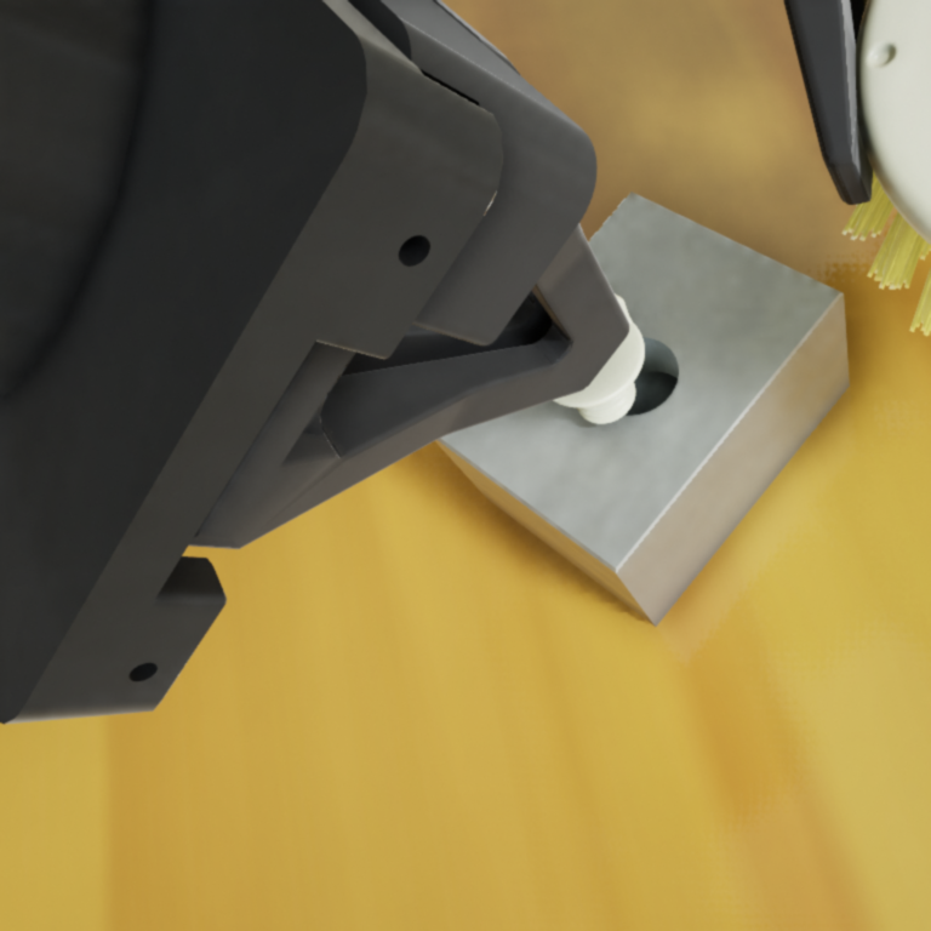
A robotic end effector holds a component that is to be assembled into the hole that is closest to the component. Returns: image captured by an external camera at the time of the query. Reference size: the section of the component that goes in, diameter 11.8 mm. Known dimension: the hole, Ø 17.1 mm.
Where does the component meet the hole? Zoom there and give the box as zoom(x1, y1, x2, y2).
zoom(480, 280, 750, 550)
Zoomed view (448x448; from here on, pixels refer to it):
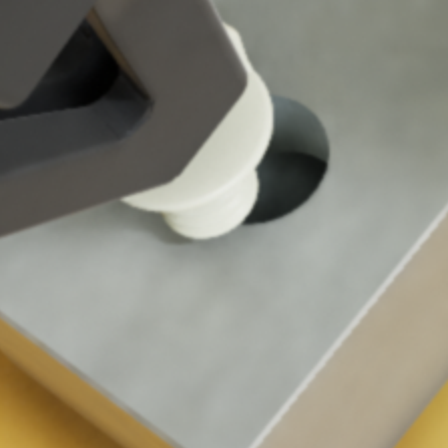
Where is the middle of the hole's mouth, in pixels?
(255, 158)
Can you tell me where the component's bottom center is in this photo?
(210, 198)
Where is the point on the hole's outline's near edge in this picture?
(284, 216)
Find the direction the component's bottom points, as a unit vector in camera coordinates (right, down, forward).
[0.34, 0.44, 0.83]
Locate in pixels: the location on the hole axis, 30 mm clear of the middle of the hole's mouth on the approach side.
(193, 19)
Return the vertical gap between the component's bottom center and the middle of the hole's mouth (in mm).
3.5 mm
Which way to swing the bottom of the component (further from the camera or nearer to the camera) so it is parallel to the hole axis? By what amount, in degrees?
further, 2 deg
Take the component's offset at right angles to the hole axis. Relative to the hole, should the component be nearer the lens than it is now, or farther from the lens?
Farther
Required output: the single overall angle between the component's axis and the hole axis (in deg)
3 deg
